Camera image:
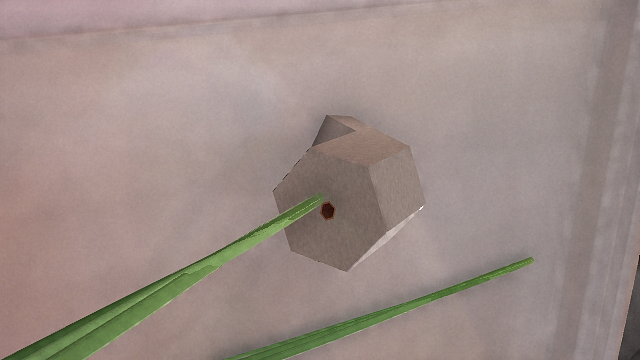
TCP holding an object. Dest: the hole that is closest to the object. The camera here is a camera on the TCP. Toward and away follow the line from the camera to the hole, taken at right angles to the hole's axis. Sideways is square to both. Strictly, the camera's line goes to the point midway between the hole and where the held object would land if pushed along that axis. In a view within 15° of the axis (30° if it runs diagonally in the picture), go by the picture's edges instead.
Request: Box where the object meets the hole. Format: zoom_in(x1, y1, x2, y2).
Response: zoom_in(280, 150, 380, 250)
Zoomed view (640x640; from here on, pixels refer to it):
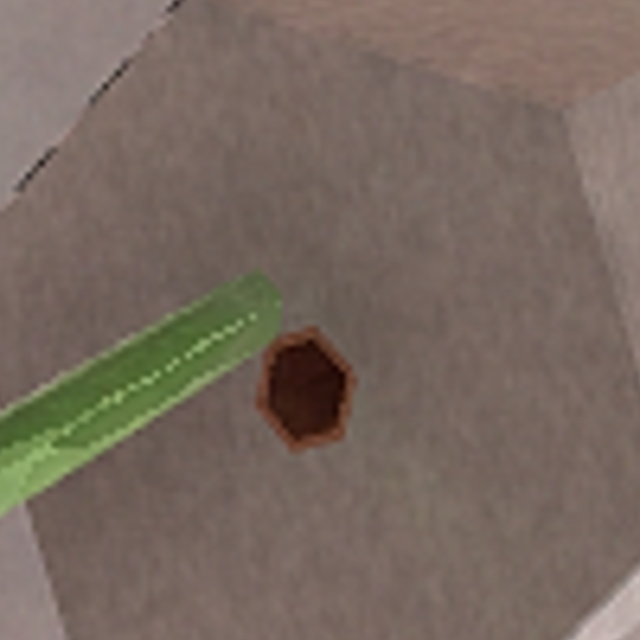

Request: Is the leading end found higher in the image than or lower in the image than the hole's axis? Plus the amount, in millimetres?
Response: Higher, 4.5 mm

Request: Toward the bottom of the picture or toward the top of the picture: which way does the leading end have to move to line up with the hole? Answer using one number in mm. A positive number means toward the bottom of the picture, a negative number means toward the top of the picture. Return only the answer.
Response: 4.5

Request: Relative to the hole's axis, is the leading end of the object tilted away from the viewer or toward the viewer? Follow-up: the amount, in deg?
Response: Away, 6 deg

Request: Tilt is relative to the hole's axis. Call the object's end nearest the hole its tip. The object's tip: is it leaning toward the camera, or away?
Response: away
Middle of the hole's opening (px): [305, 390]
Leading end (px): [257, 306]
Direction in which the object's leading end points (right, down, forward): [0.35, -0.18, 0.92]
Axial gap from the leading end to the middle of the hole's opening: 0.9 mm
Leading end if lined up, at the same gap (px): [296, 395]
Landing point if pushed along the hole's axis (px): [266, 302]
